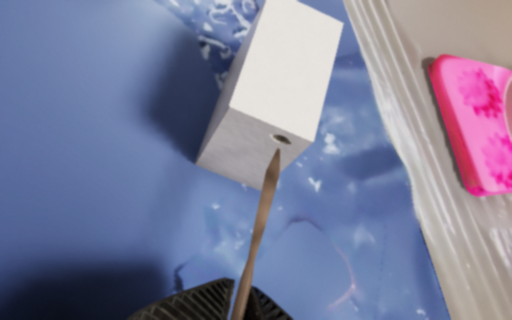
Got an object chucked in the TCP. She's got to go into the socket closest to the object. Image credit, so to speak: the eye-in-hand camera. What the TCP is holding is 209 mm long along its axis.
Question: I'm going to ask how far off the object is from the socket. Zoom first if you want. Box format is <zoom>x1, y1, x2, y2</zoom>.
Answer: <zoom>240, 110, 340, 210</zoom>
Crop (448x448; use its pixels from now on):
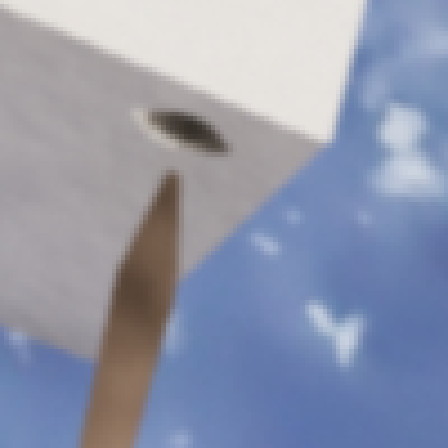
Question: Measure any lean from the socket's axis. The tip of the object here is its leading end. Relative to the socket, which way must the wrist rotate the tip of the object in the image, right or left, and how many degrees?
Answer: Right, 2 degrees
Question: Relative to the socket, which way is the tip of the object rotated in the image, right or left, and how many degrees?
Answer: Left, 2 degrees
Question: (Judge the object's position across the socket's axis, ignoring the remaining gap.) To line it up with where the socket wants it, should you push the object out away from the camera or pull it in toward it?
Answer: Pull in
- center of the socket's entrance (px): (181, 132)
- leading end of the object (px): (173, 174)
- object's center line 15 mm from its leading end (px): (134, 335)
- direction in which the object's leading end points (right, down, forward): [0.23, -0.86, 0.46]
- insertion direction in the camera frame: [0.26, -0.86, 0.44]
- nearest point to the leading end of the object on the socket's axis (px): (174, 157)
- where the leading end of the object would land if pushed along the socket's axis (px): (180, 149)
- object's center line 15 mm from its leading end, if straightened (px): (127, 334)
